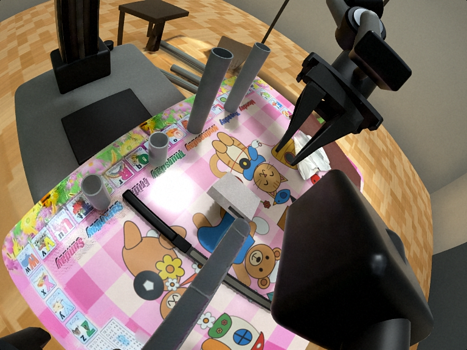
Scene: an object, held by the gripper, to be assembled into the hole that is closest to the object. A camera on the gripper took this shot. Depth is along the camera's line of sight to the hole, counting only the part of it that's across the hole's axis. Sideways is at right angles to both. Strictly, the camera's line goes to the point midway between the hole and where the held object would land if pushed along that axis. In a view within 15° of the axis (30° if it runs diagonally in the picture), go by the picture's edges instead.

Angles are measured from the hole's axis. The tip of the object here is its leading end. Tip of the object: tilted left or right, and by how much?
Right by 2°
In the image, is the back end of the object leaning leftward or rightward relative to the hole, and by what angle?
Leftward, 2°
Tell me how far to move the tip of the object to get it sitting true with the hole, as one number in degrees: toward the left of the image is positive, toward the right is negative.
2°
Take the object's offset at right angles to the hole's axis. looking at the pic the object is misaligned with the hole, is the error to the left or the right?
to the right
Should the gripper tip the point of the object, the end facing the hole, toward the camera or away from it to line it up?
Away from it
